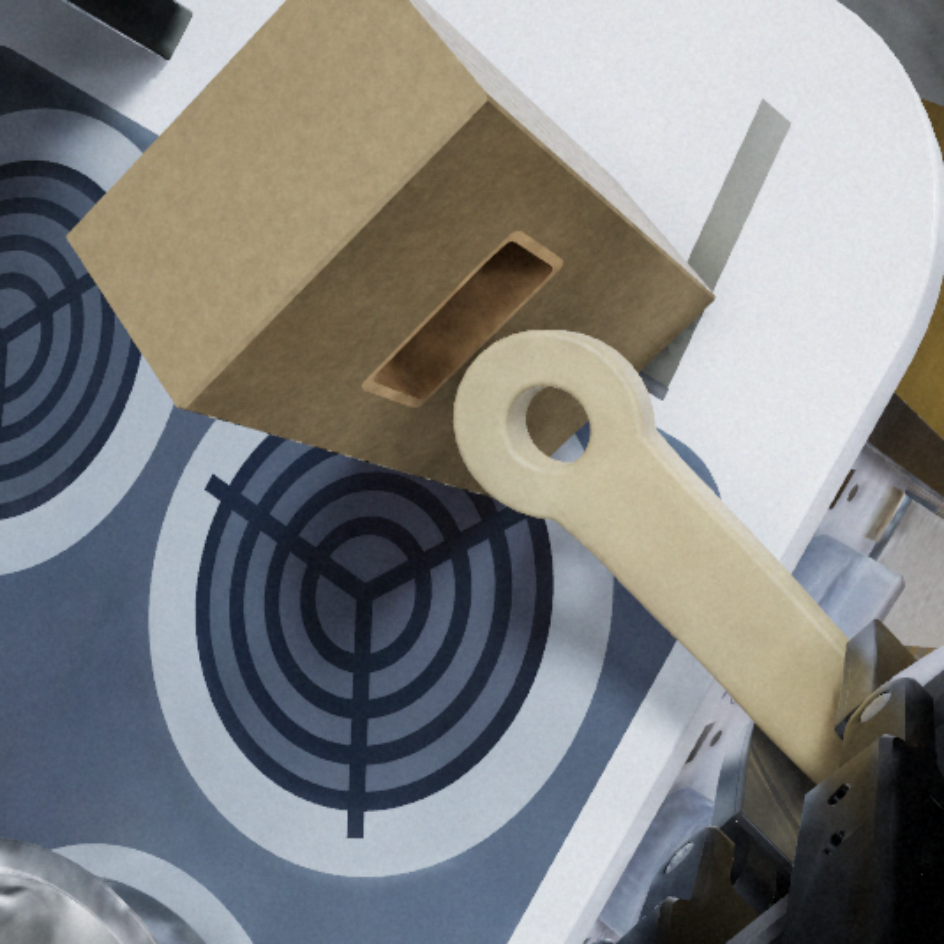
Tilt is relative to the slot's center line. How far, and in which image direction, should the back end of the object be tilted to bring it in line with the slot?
7° to the left
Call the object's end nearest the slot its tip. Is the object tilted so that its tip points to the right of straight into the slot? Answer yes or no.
no
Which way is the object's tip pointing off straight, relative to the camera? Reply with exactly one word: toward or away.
toward
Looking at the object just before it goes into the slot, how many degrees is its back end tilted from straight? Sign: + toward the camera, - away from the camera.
-21°
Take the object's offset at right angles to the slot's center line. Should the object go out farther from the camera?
Yes
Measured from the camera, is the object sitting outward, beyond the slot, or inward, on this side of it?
Inward
